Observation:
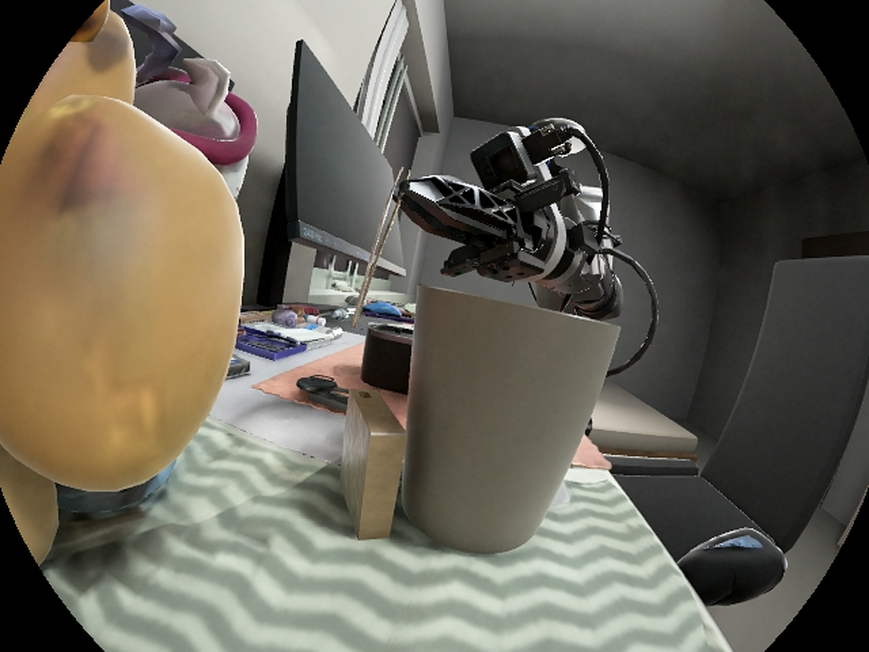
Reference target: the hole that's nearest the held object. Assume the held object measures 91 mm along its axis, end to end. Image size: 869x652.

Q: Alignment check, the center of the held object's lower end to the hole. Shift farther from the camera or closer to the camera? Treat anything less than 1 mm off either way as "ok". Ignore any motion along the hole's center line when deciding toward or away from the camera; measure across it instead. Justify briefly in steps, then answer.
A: Bottom at (353, 327), hole at (364, 394)
Gap along the axis ≈ 28.6 mm
Pushed straight in, it lands at (344, 387)
Its miss has a component of 4.0 px farther from the camera
Scale that way ≈ 0.76 px/mm
Offset = 4.0 / 0.76 = 5.3 mm
So: Closer
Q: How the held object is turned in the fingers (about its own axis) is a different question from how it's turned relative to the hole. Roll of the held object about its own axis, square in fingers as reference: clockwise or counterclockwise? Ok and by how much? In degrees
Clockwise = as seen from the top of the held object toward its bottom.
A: Hard to tell from this view: somewhere between 18° clockwise and 29° counterclockwise. A closer look or another angle would help.
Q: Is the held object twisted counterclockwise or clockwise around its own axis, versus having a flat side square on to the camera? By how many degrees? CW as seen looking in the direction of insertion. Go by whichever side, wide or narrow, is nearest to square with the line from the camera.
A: Unclear from this view: probably between 15° clockwise and 31° counterclockwise. I'd look again from closer, or from another side.
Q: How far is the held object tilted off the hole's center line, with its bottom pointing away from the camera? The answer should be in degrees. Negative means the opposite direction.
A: -19
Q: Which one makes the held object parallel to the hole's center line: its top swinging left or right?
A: Left
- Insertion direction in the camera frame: [-0.19, 0.98, 0.11]
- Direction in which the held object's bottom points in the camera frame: [-0.22, 0.95, -0.23]
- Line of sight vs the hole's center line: 69°
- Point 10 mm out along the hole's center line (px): (367, 373)
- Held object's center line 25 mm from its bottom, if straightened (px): (362, 271)
